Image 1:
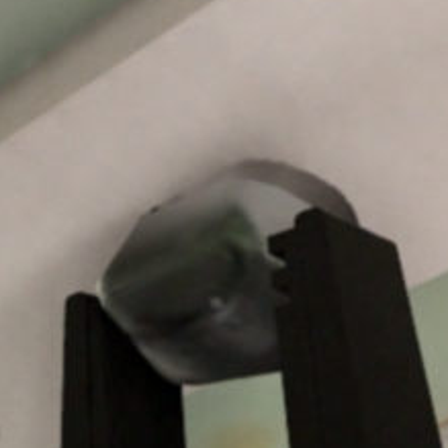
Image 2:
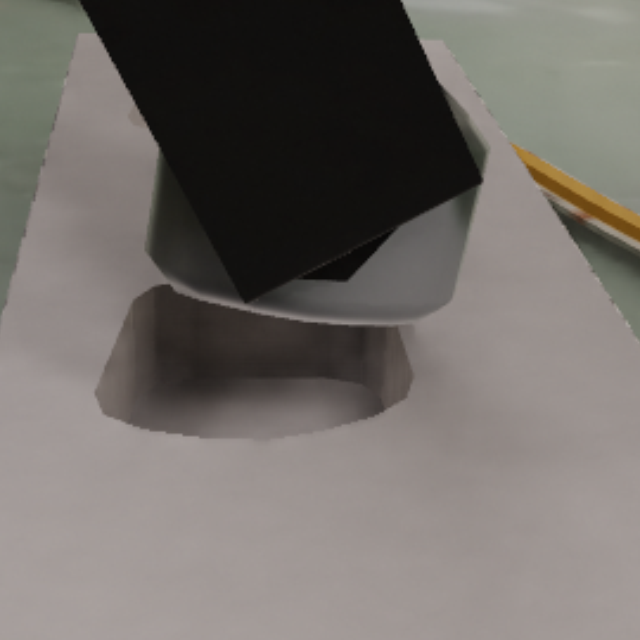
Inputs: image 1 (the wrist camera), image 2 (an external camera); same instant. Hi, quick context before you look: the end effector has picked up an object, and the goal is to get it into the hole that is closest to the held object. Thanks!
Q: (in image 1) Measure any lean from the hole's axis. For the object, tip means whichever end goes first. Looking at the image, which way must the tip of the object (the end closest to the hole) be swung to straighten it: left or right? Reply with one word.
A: left
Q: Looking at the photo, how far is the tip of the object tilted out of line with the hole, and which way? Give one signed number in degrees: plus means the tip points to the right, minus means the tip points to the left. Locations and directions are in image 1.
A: 13.2°
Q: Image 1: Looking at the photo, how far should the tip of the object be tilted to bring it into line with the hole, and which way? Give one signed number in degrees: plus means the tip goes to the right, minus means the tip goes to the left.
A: -13.2°
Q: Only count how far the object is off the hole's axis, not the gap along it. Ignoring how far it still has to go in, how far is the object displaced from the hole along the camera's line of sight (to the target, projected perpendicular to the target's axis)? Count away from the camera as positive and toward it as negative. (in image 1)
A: -3.6 mm
